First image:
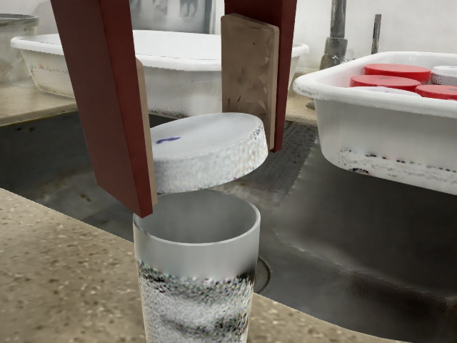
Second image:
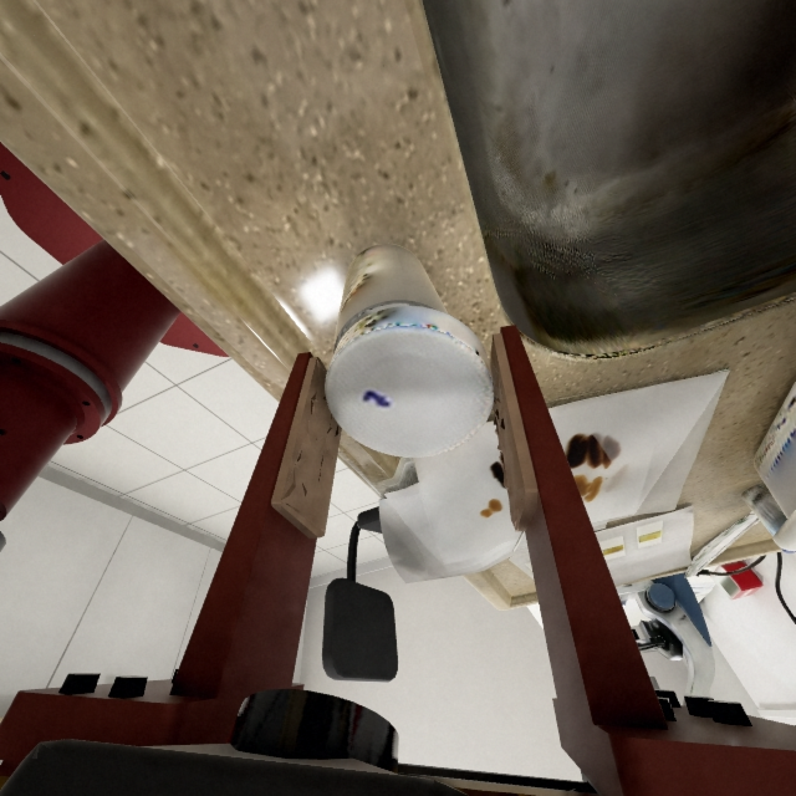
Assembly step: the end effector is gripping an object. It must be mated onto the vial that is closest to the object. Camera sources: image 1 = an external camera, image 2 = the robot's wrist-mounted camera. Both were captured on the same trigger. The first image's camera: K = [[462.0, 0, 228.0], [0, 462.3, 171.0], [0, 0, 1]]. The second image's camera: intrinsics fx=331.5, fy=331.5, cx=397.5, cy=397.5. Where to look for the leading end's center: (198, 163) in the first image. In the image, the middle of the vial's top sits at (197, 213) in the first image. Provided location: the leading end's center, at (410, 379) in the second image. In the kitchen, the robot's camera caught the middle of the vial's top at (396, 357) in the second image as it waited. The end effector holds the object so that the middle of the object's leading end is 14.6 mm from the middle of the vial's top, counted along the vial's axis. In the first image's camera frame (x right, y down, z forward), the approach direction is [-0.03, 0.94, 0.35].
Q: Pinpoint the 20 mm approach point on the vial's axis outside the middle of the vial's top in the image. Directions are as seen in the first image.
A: (197, 150)
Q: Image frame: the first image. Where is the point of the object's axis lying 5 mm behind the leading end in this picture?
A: (195, 148)
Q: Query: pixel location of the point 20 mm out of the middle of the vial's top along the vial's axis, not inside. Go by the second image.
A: (403, 403)
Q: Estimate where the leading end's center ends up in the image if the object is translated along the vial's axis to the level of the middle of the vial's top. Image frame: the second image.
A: (404, 348)
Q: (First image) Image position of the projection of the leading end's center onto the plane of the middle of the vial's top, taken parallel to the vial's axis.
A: (198, 207)
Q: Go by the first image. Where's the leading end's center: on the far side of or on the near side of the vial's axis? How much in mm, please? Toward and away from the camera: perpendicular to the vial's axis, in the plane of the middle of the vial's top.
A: 4.2 mm to the far side
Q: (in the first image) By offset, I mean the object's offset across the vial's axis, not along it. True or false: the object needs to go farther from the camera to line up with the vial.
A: False
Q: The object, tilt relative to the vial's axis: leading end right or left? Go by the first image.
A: right
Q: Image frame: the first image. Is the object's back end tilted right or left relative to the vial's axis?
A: left
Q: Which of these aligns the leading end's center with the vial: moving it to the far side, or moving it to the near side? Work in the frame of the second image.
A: far side
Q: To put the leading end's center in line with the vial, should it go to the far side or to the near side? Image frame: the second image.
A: far side
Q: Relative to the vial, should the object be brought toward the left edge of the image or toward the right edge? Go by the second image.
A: It should be brought toward the left edge.
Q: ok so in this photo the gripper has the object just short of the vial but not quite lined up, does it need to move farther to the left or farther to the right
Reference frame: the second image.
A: farther to the left
